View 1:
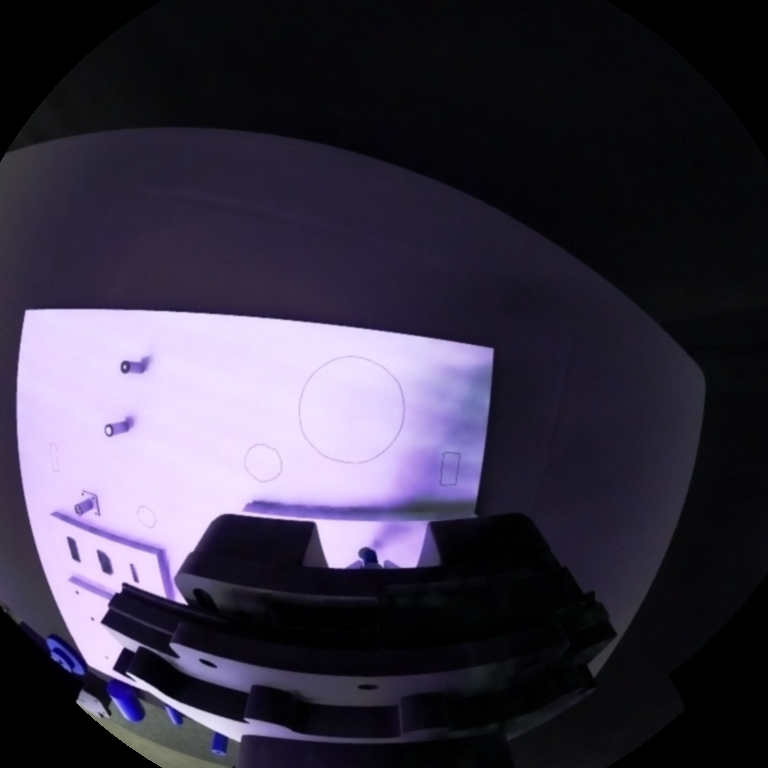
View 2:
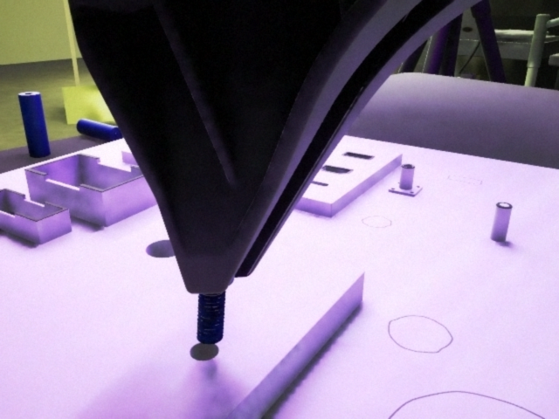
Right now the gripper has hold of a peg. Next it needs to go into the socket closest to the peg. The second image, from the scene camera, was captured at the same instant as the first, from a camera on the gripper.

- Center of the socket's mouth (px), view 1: (365, 553)
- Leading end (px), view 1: (369, 554)
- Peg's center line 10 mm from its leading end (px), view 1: (370, 562)
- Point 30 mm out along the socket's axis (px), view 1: (374, 581)
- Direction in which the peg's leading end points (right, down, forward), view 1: [-0.12, 0.05, 0.99]
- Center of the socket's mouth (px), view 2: (204, 350)
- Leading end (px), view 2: (209, 337)
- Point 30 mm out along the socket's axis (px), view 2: (199, 267)
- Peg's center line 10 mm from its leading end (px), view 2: (211, 308)
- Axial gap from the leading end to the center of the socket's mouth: 7 mm
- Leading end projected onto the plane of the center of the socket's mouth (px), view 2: (210, 356)
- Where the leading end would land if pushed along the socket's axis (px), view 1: (367, 548)
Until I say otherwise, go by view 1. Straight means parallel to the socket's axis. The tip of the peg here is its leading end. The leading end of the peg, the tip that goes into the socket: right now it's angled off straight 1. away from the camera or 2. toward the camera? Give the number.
1
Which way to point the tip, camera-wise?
Toward the camera.
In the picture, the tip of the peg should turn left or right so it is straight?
left
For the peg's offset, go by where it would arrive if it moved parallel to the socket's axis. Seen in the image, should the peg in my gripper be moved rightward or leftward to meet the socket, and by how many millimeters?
Leftward, 2 mm
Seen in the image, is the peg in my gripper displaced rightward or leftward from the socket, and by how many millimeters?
Rightward, 2 mm
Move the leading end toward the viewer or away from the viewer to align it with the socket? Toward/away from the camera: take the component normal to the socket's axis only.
Away
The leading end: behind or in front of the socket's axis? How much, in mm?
3 mm in front
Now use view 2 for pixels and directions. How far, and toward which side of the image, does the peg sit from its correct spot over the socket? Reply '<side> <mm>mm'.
right 2mm
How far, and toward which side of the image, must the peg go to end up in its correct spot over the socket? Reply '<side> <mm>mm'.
left 2mm
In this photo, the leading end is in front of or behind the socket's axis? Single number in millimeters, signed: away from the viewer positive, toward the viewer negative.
-3
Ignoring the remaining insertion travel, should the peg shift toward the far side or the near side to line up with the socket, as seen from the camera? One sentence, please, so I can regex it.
It should shift toward the far side.
